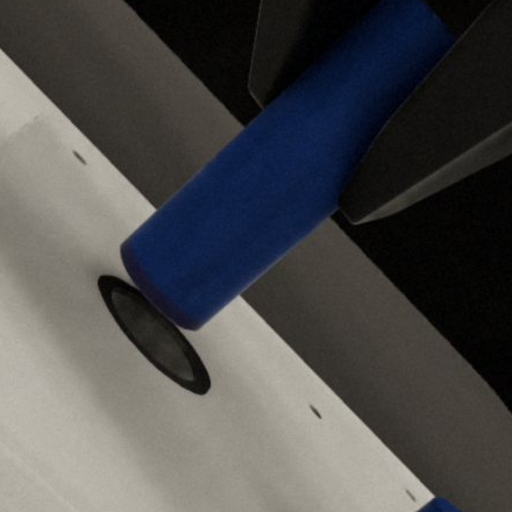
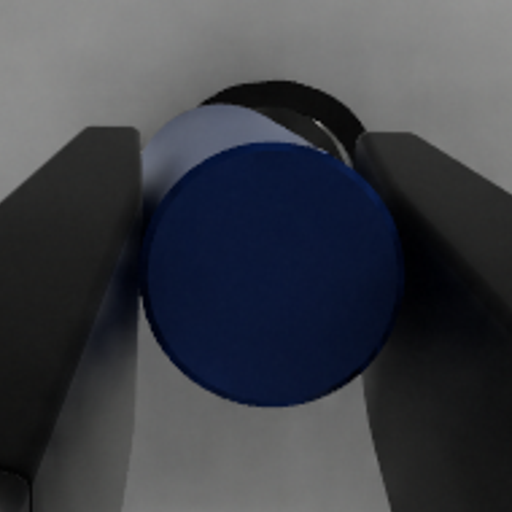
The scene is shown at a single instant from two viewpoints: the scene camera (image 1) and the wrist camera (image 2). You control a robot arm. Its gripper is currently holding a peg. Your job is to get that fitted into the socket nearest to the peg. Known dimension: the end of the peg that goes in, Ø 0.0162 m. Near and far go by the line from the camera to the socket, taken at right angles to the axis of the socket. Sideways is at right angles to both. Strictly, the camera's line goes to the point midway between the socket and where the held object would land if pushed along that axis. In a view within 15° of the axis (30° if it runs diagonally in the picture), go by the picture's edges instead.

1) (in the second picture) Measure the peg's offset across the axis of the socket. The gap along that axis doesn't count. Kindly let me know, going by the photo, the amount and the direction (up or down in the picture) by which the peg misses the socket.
Up, 1 mm
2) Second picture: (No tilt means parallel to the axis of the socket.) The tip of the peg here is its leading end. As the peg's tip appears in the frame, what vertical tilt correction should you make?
Tip tilted down
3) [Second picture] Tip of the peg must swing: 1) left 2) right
2
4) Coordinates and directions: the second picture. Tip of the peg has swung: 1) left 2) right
1
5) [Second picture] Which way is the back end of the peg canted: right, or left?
It's canted right.
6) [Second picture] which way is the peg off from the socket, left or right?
left
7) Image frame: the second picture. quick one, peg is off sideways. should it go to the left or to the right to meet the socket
to the right
